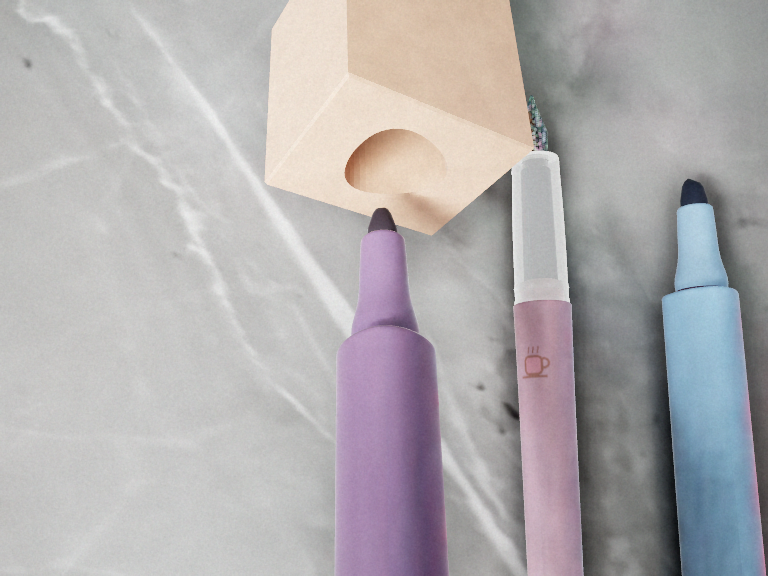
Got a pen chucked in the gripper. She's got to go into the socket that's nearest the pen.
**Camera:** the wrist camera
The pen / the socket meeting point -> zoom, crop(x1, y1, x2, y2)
crop(250, 0, 680, 430)
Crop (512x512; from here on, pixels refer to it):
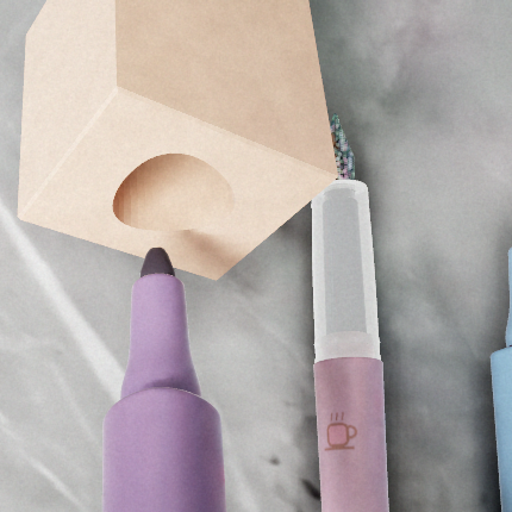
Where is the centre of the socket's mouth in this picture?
(173, 197)
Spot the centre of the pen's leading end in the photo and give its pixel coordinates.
(157, 245)
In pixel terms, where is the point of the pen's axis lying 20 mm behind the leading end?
(160, 370)
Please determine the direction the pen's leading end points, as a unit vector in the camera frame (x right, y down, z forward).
[-0.02, -0.88, 0.48]
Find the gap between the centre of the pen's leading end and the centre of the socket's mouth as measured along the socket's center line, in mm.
5.7
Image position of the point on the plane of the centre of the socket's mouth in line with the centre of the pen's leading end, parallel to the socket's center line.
(156, 213)
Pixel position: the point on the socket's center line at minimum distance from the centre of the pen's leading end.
(175, 229)
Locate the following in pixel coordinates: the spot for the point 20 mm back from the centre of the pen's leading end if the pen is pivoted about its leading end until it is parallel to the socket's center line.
(162, 369)
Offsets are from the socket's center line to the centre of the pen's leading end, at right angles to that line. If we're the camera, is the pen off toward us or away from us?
away from us
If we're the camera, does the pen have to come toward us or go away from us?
toward us
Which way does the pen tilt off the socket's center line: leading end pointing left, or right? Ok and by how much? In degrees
0.8° right
